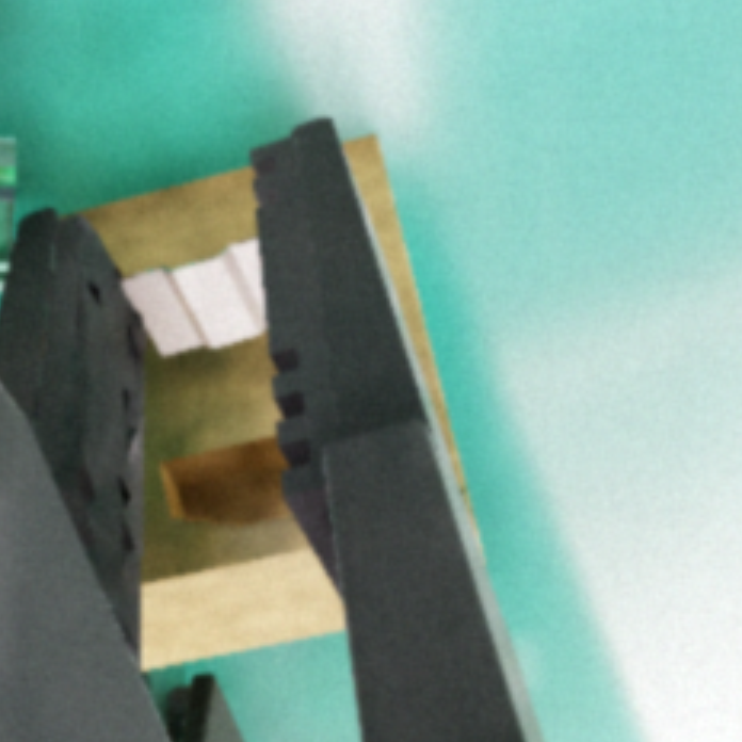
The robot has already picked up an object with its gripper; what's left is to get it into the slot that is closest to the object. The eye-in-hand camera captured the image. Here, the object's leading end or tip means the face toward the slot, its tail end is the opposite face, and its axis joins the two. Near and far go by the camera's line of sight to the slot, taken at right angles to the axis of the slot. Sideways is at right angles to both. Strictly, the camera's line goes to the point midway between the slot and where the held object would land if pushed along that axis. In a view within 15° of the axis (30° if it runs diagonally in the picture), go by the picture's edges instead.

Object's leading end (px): (243, 328)
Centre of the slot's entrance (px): (274, 476)
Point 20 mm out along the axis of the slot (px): (219, 376)
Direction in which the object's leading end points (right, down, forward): [0.34, 0.70, 0.63]
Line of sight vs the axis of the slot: 28°
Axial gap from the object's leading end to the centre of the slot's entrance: 12.5 mm
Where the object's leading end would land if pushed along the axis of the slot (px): (273, 392)

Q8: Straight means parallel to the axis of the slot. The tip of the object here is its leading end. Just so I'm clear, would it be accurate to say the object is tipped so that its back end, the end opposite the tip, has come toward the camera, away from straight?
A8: No

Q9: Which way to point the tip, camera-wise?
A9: Away from the camera.

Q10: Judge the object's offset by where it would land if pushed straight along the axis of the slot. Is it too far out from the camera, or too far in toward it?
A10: Too far out from the camera, 8.6 mm.
